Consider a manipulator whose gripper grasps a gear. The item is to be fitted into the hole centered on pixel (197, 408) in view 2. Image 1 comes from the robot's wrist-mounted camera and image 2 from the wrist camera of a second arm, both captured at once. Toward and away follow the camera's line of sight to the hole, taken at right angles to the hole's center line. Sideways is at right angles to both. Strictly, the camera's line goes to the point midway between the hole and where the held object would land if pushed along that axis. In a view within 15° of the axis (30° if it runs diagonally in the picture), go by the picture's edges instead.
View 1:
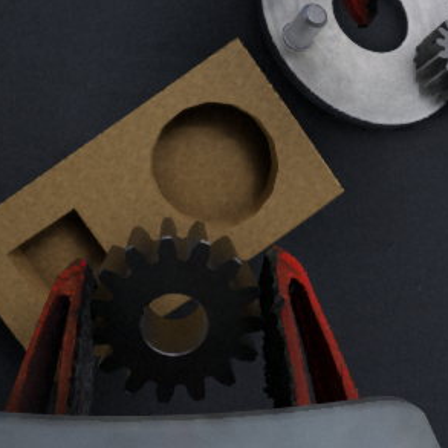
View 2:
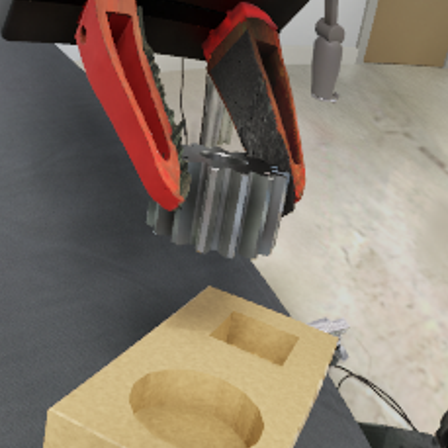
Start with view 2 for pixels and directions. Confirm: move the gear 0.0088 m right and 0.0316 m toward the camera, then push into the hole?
Yes. It's already straight, so go ahead.
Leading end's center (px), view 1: (174, 293)
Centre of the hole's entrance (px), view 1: (214, 166)
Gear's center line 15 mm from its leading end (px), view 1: (174, 311)
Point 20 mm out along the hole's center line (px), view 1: (218, 173)
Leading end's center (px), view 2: (210, 233)
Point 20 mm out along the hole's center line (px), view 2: (213, 351)
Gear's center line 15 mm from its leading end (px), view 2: (218, 188)
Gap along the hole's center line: 0.0446 m
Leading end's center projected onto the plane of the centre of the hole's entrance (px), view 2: (185, 353)
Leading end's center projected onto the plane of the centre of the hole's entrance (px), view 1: (175, 253)
